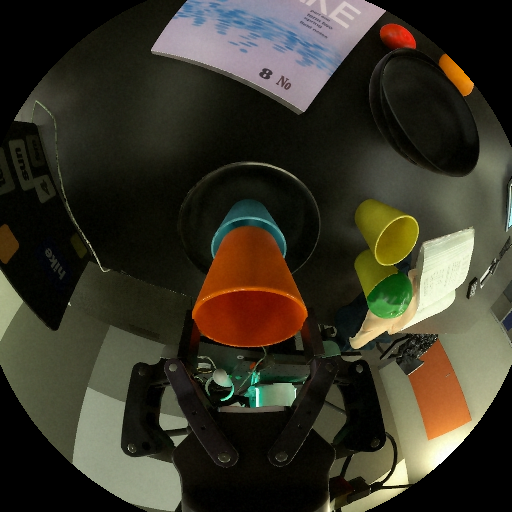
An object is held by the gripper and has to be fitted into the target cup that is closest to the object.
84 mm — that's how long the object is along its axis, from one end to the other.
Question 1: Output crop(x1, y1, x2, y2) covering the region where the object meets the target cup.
crop(140, 190, 340, 390)
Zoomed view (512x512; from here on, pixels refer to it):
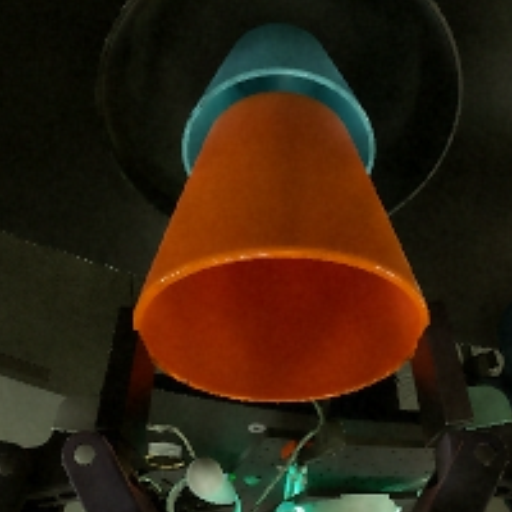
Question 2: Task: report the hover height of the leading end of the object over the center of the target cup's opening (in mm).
6.1 mm
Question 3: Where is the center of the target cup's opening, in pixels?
(278, 157)
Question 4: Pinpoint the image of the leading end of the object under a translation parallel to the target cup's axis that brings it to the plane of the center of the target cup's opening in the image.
(278, 142)
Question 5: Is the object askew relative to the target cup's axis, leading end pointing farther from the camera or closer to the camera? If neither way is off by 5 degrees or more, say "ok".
ok
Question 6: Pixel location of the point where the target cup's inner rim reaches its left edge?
(187, 159)
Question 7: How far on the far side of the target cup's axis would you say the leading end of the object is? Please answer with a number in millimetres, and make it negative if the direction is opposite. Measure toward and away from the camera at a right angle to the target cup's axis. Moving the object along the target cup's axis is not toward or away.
-7.6
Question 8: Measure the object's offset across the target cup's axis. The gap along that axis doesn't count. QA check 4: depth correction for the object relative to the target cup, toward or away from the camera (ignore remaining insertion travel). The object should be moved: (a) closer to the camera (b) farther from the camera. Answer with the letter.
b
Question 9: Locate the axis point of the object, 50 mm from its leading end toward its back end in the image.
(279, 250)
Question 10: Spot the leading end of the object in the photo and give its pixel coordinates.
(278, 150)
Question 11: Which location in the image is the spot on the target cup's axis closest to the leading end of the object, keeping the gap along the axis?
(278, 166)
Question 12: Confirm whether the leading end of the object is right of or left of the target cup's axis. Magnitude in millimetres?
Left, 0.1 mm
